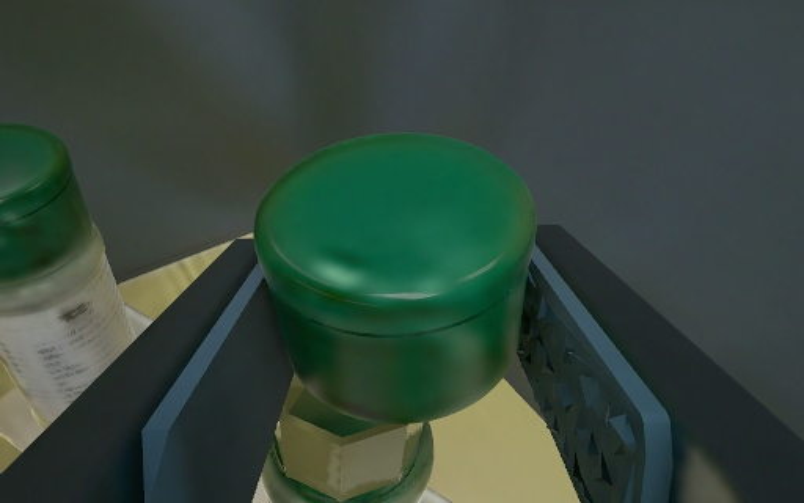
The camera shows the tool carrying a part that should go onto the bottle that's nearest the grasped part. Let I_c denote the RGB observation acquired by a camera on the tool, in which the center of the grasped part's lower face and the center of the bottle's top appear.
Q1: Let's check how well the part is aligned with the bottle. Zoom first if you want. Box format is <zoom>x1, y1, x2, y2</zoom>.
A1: <zoom>220, 23, 700, 503</zoom>
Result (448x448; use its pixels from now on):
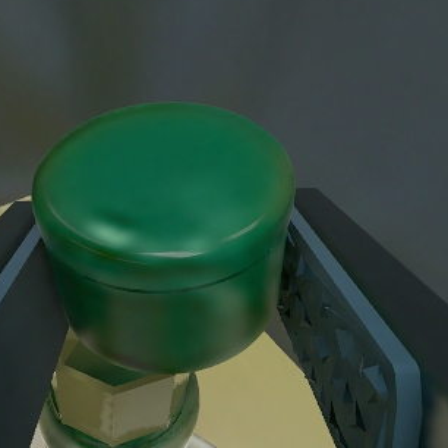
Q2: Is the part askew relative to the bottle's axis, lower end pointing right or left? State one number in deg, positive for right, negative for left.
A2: 7
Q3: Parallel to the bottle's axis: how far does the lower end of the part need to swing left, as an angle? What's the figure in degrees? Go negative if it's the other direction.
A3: 7
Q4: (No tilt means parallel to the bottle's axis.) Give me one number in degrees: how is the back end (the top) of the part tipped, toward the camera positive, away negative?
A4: -2°
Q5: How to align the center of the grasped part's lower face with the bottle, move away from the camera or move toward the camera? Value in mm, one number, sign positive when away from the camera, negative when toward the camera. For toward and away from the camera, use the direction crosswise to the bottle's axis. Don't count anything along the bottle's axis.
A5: 3.7
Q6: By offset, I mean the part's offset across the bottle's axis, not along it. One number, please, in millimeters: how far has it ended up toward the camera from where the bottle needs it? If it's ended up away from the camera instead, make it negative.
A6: +3.7 mm
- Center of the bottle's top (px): [120, 322]
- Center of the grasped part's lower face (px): [170, 281]
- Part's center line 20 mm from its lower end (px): [163, 183]
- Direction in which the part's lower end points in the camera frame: [0.05, 0.75, 0.66]
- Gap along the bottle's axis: 17.1 mm
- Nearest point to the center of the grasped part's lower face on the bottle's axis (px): [120, 261]
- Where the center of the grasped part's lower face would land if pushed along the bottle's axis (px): [163, 341]
